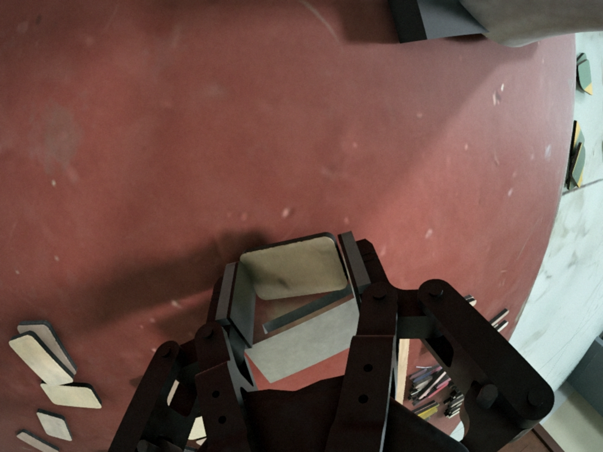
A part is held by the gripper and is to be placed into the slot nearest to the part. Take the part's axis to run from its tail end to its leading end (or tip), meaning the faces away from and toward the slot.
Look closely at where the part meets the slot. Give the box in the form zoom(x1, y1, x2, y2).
zoom(210, 150, 410, 350)
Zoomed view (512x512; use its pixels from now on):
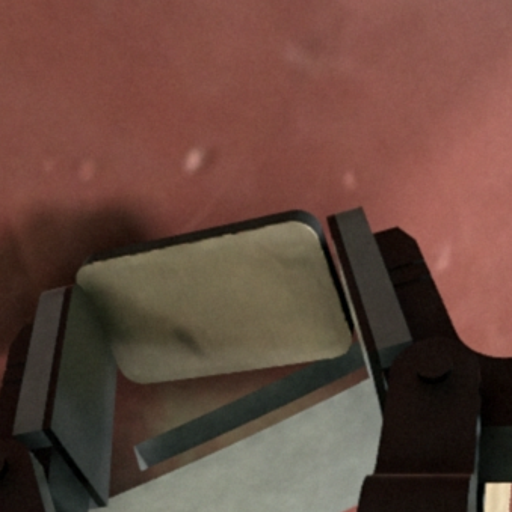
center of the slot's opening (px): x=256, y=404
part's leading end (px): x=238, y=364
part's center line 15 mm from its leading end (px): x=211, y=301
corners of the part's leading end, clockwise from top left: x=140, y=370, x=354, y=339, x=351, y=355, x=132, y=385
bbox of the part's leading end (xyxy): [132, 339, 354, 385]
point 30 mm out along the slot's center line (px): x=204, y=286
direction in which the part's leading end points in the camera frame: [0.34, 0.88, 0.35]
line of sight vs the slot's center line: 45°
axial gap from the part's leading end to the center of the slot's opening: 4.8 mm
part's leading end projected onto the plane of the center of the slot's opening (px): x=245, y=381
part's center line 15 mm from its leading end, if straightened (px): x=213, y=307
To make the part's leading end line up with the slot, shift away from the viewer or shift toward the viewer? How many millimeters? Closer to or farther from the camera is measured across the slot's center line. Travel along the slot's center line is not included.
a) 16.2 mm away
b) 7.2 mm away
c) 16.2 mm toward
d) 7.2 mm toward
d
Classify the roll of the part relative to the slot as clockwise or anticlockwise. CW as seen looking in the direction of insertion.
clockwise
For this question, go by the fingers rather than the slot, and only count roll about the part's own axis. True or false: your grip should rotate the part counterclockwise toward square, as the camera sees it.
True
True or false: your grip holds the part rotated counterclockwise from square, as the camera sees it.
False
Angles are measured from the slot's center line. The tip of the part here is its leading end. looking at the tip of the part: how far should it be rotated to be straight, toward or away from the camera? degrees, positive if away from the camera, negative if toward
+9°
